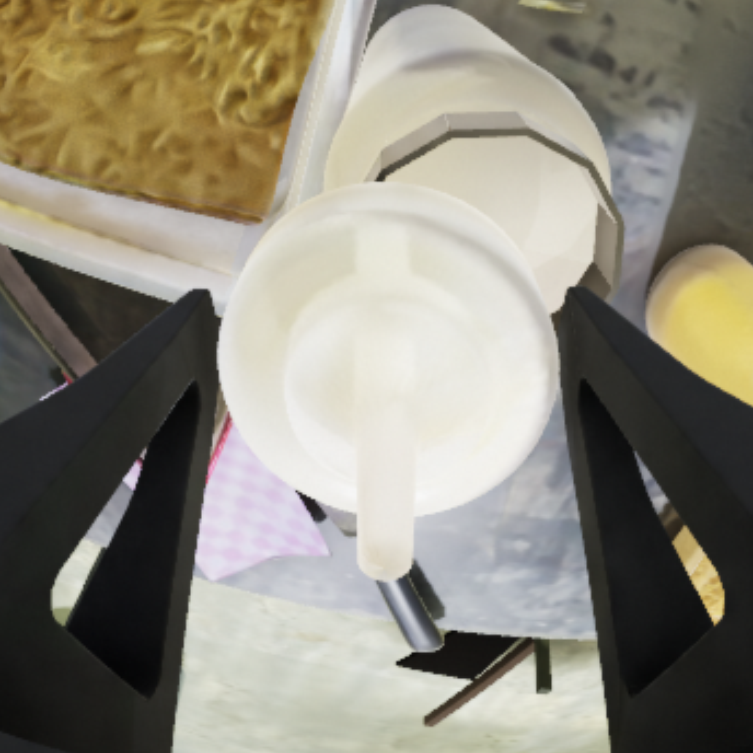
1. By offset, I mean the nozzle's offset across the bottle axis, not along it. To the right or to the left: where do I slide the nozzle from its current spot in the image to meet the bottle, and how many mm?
To the right, 18 mm

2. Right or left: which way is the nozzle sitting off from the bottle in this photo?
left

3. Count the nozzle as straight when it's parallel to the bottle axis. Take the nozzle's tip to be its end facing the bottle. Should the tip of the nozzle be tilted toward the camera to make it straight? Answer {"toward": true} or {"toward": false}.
{"toward": true}

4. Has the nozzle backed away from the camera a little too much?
Yes
